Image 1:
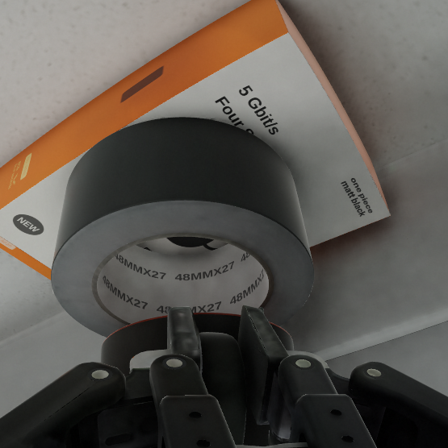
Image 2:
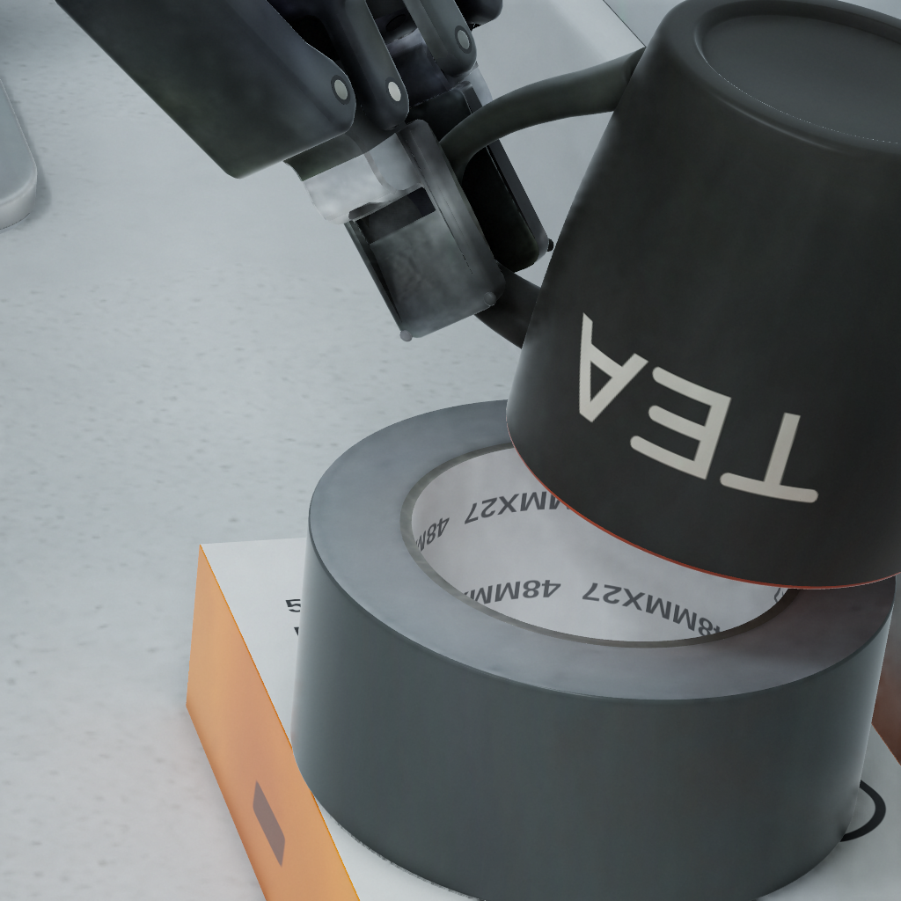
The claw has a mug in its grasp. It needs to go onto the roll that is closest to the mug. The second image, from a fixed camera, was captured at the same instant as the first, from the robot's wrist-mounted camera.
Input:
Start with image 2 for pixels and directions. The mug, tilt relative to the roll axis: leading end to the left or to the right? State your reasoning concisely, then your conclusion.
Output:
Leading end at [723, 463]
50 mm back along its center line: [793, 240]
If it were straight, that would be at [761, 232]
The difference has a component of 33.0 px to the right
At about 5.33 px/mm, that's 33.0 / 5.33 = 6.2 mm
Its back end leans asin(6.2 / 50) = 7° that way, so its leading end points to the left
Answer: Left
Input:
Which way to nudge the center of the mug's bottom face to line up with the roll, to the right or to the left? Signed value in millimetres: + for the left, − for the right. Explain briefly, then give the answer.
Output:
Leading end at [723, 463], roll at [603, 537]
Gap along the axis ≈ 18.9 mm
Pushed straight on, it lands at [710, 547]
Its miss has a component of 107.6 px to the right
Scale that way ≈ 5.08 px/mm
Offset = 107.6 / 5.08 = 21.2 mm
Answer: 21.2
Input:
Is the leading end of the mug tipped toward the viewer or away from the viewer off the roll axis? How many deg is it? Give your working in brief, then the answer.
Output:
Leading end at [723, 463]
50 mm back along its center line: [793, 240]
If it were straight, that would be at [761, 232]
The difference has a component of 1.4 px toward the viewer
At about 2.19 px/mm, that's 1.4 / 2.19 = 0.6 mm
Its back end leans asin(0.6 / 50) = 1° that way, so its leading end points away from the viewer
Answer: Away, 1 degree
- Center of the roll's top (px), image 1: [182, 291]
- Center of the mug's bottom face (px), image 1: [197, 350]
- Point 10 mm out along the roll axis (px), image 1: [183, 311]
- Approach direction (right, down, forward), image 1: [0.05, -0.85, 0.52]
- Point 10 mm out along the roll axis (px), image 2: [609, 493]
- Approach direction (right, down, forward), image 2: [-0.10, 0.87, 0.48]
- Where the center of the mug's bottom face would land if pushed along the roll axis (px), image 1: [196, 315]
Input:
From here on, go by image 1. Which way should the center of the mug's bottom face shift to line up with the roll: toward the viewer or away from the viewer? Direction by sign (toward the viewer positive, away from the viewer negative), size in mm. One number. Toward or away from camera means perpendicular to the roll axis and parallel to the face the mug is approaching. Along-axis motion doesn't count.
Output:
20.5
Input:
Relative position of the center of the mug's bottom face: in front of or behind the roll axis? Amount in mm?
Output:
Behind, 20.5 mm
